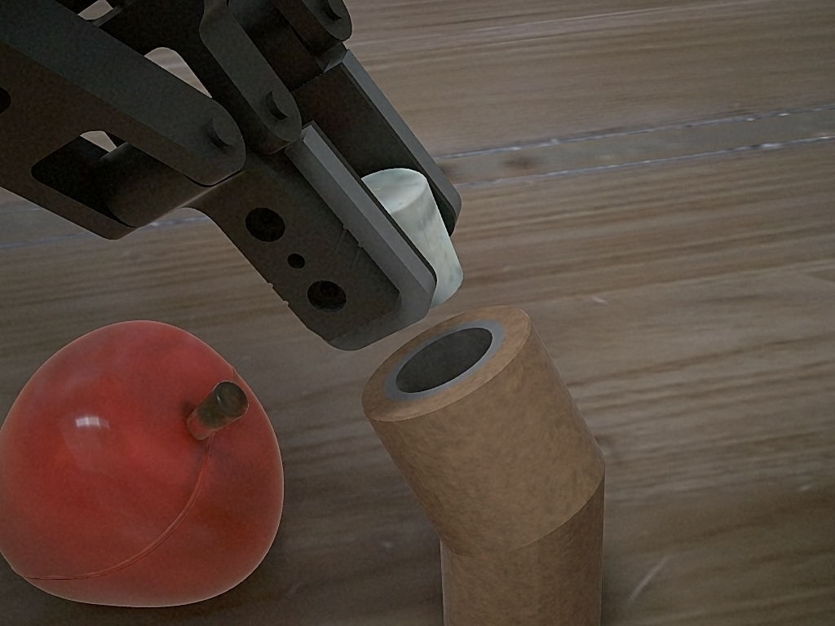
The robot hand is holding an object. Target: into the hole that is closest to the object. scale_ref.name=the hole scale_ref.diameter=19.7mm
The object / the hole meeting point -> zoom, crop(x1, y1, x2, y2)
crop(290, 100, 590, 400)
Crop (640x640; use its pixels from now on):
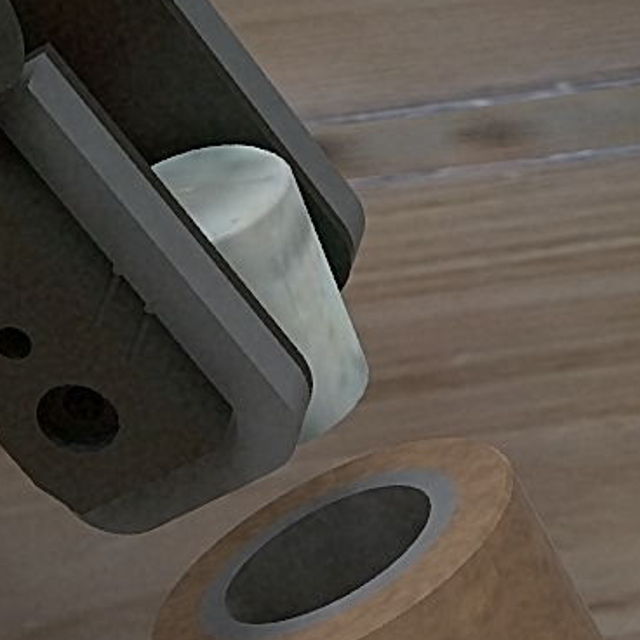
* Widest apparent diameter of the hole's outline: 232 px
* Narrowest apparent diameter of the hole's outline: 90 px
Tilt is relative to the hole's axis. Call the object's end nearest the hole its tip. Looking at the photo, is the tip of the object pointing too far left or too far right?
It's pointing too far left.
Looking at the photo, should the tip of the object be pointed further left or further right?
It should be pointed further right.
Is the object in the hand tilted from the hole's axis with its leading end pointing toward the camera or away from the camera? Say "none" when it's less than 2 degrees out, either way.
Away
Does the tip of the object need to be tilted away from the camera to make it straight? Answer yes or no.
no
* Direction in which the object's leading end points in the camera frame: [0.27, 0.80, 0.53]
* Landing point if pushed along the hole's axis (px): [344, 545]
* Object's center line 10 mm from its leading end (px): [227, 297]
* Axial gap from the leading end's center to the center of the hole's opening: 15.3 mm
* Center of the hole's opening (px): [326, 553]
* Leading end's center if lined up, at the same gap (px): [243, 406]
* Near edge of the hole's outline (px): [349, 594]
